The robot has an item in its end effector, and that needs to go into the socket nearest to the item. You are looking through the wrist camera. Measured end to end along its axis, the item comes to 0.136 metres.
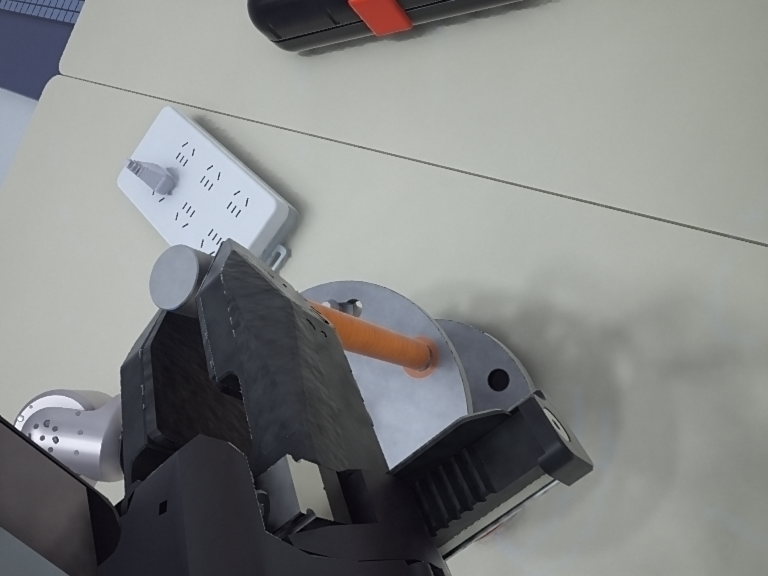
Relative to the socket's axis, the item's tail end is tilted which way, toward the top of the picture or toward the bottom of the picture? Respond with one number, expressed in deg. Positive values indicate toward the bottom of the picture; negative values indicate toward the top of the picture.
-1

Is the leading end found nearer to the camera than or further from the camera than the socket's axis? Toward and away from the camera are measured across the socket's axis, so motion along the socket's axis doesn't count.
nearer

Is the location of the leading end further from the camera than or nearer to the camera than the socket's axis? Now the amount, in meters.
0.003 m nearer
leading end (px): (420, 356)
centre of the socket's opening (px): (419, 357)
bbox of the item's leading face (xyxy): [410, 344, 431, 368]
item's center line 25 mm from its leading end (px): (392, 347)
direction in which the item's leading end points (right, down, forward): [0.48, 0.23, 0.85]
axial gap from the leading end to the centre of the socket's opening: 0.005 m
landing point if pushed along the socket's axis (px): (425, 357)
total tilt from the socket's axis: 1°
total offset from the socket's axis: 0.003 m
